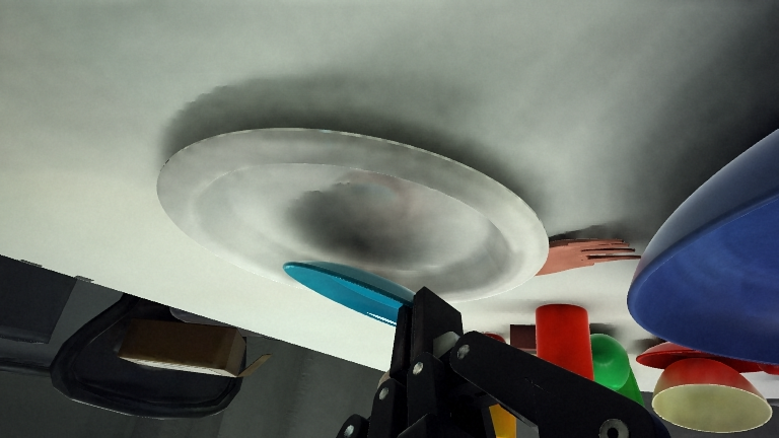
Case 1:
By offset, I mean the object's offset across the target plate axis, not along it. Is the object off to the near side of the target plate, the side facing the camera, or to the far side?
far
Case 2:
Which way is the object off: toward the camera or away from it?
Away from the camera, 18.5 mm.
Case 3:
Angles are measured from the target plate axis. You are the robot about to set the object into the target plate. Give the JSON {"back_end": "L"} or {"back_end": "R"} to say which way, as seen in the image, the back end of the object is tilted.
{"back_end": "L"}
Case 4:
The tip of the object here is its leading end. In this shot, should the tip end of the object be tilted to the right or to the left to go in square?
It should be tilted to the left.
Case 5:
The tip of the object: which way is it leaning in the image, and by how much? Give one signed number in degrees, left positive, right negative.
-14°
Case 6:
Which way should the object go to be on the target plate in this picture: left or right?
left
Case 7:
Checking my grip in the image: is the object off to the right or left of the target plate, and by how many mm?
Right, 15.7 mm
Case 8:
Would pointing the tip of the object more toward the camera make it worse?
Yes
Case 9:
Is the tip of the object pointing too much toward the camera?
Yes
